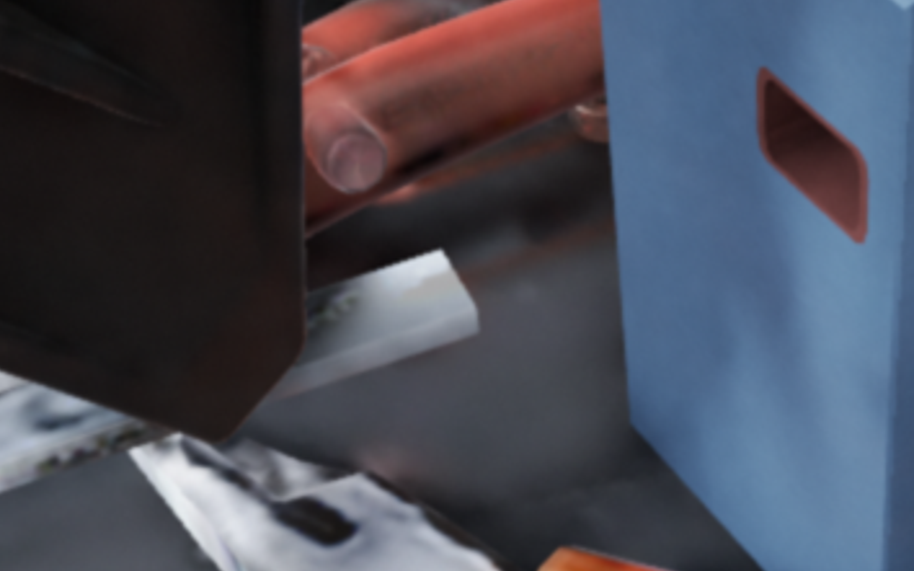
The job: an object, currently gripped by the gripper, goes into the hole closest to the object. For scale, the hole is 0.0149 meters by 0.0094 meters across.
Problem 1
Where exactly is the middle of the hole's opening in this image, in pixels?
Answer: [811, 155]
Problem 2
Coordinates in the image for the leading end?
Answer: [459, 291]
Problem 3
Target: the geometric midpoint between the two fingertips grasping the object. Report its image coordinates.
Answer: [236, 347]
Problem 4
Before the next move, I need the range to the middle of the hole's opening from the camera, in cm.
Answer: 21.7 cm
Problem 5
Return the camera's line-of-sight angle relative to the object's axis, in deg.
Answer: 77°
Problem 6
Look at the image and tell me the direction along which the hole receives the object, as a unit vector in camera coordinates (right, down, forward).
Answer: [0.85, -0.42, 0.31]
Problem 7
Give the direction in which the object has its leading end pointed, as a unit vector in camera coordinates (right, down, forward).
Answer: [0.91, -0.33, 0.24]
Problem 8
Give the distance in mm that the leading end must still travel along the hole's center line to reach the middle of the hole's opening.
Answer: 33.1 mm
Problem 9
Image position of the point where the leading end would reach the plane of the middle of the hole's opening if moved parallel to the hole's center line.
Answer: [766, 151]
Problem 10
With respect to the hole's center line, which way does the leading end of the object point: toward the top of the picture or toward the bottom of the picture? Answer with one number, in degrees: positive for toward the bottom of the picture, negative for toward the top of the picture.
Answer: +6
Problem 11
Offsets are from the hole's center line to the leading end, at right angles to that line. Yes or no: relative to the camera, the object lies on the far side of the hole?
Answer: Yes
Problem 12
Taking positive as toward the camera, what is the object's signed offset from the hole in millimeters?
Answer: -8.1 mm
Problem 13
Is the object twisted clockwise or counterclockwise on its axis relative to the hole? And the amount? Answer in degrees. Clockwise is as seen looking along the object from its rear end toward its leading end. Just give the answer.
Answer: Clockwise, 1°
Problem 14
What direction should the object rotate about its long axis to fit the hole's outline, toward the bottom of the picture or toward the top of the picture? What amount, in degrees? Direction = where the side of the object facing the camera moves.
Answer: Up, 1°
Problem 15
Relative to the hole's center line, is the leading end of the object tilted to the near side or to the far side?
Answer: Near side
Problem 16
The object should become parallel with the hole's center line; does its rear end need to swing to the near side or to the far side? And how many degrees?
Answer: Near side, 5°
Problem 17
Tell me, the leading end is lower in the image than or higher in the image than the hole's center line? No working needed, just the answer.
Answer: Higher
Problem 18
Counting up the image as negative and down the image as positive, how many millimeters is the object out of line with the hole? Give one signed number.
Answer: -2.0 mm
